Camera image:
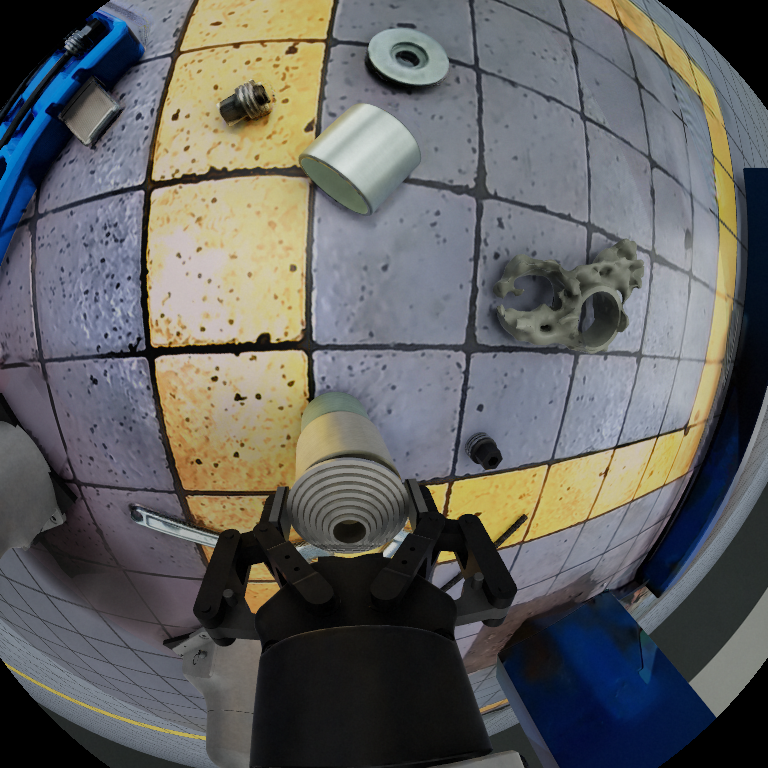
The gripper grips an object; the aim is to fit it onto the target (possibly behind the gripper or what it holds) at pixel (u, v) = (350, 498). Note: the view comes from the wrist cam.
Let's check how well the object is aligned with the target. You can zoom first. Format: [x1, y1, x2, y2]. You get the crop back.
[270, 410, 460, 600]
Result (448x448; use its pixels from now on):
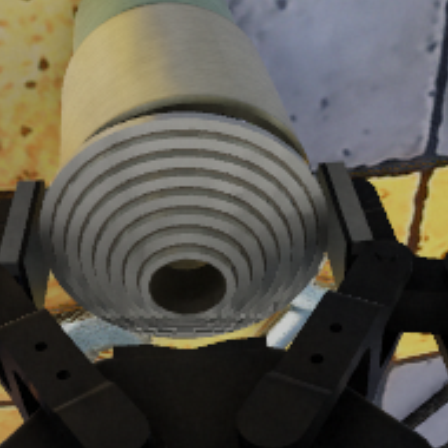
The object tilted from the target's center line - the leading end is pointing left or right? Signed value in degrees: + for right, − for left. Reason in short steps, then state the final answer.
Leading end at (184, 233)
20 mm back along its center line: (187, 284)
If it were straight, that would be at (195, 285)
The difference has a component of 7.6 px left
At about 4.16 px/mm, that's 7.6 / 4.16 = 1.8 mm
Its rear end leans asin(1.8 / 20) = 5° that way, so its leading end points right
So: 5
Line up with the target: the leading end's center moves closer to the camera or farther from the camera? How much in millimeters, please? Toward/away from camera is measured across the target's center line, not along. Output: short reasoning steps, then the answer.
Leading end at (184, 233), target at (189, 208)
Gap along the axis ≈ 7.5 mm
Pushed straight on, it lands at (181, 215)
Its miss has a component of 6.1 px farther from the camera
Scale that way ≈ 2.84 px/mm
Offset = 6.1 / 2.84 = 2.1 mm
So: Closer, 2.1 mm
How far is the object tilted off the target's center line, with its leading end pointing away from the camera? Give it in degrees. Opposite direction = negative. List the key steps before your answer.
Leading end at (184, 233)
20 mm back along its center line: (187, 284)
If it were straight, that would be at (195, 285)
The difference has a component of 2.1 px closer to the camera
At about 2.88 px/mm, that's 2.1 / 2.88 = 0.7 mm
Its rear end leans asin(0.7 / 20) = 2° that way, so its leading end points farther from the camera
So: 2
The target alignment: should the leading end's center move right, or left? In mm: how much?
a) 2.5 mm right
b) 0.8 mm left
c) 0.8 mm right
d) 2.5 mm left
a
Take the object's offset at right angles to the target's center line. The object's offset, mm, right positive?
-2.5 mm
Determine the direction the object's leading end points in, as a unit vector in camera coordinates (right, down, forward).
[-0.12, -0.30, 0.95]
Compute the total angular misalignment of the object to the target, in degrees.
6°
